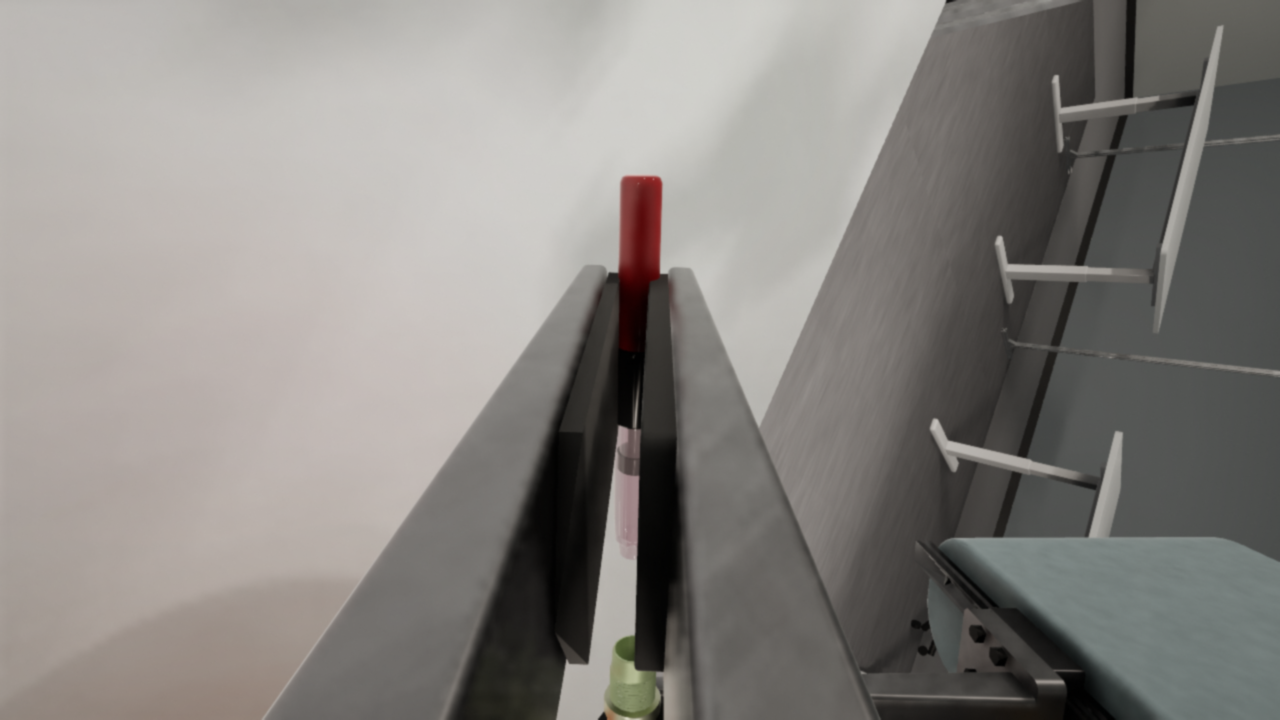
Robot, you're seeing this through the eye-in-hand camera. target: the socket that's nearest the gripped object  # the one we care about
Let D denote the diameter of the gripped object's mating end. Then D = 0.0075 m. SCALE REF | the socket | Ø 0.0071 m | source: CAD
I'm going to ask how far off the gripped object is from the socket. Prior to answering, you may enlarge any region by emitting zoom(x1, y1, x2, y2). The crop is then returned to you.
zoom(450, 360, 810, 720)
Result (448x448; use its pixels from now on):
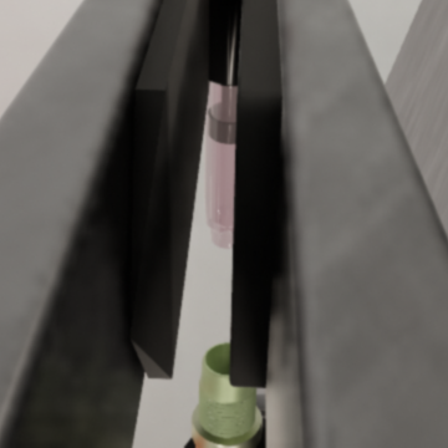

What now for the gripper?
Swing the gripped object's tail end 13° farther from the camera, pivoting on its leading end. Move the gripped object 0.7 mm right and 6.0 mm closer to the camera. Then push it straight in.
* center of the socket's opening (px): (228, 358)
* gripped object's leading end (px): (227, 236)
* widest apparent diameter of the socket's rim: 46 px
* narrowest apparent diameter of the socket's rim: 31 px
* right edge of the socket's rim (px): (251, 359)
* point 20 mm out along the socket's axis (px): (232, 239)
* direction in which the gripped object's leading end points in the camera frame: [-0.02, 0.93, 0.38]
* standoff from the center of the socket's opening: 17.3 mm
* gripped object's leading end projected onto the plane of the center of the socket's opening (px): (224, 334)
